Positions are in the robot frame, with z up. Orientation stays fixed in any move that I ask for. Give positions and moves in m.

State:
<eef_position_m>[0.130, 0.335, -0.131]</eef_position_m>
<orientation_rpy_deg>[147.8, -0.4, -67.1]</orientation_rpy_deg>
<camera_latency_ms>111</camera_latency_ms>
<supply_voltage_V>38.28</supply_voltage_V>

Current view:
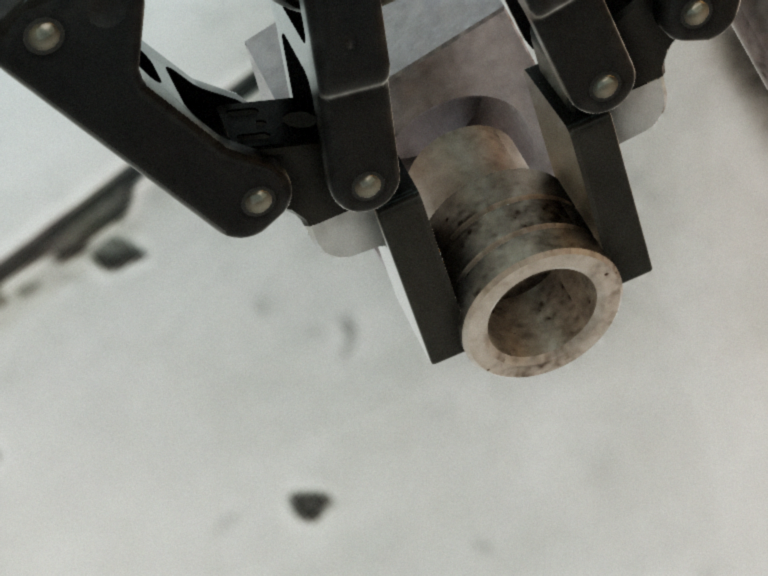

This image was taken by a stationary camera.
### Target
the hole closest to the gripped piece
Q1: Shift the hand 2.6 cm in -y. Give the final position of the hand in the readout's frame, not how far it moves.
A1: [0.130, 0.309, -0.131]
